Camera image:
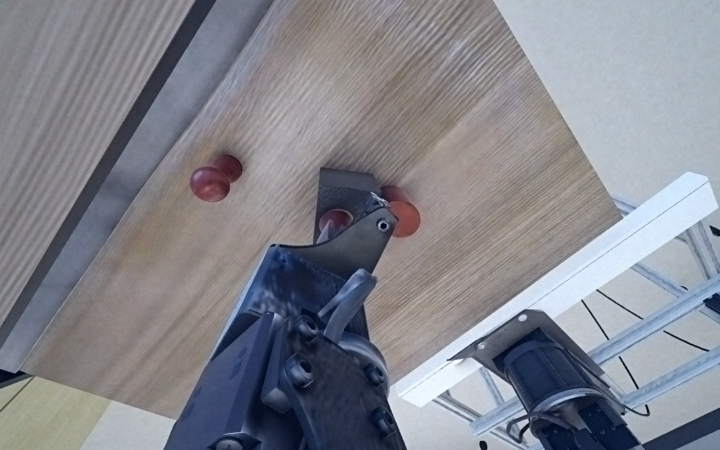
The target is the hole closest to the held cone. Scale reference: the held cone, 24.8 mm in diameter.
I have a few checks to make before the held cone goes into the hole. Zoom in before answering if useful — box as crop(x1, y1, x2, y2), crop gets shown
crop(280, 170, 380, 270)
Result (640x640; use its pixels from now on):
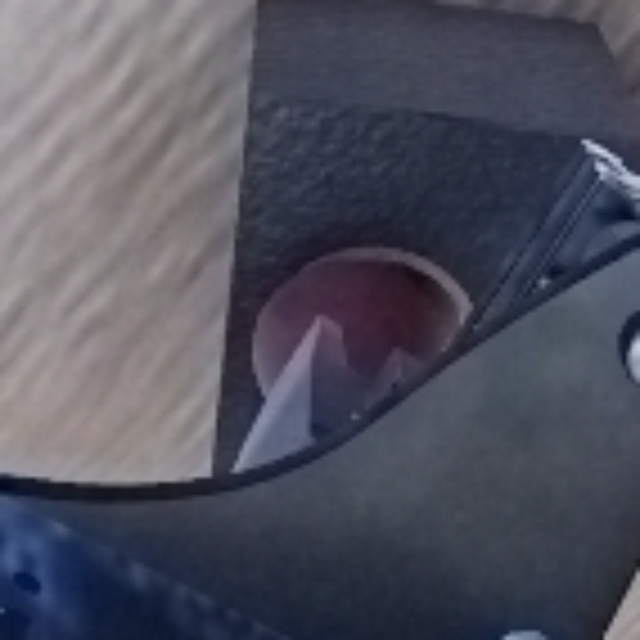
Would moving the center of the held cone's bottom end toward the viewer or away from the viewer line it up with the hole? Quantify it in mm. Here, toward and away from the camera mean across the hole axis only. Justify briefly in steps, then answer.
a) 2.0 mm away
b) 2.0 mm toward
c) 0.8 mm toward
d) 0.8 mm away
Leading end at [348, 349], hole at [371, 346]
Gap along the axis ≈ 4.4 mm
Pushed straight in, it lands at [348, 334]
Its miss has a component of 13.6 px toward the viewer
Scale that way ≈ 6.69 px/mm
Offset = 13.6 / 6.69 = 2.0 mm
So: a
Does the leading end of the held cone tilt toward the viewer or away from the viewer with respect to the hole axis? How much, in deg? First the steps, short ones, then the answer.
If it were straight, the held cone would be seen about 27° from end-on
It's seen about 19° from end-on
Its back end leans 27 - 19 = 8° toward the viewer, so its leading end points away from the viewer
So: 8° away
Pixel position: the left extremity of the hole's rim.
[274, 352]
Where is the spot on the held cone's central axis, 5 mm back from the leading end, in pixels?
[349, 362]
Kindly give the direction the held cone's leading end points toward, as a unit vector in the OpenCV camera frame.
[-0.11, -0.33, 0.94]
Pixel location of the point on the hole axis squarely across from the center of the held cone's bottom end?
[372, 361]
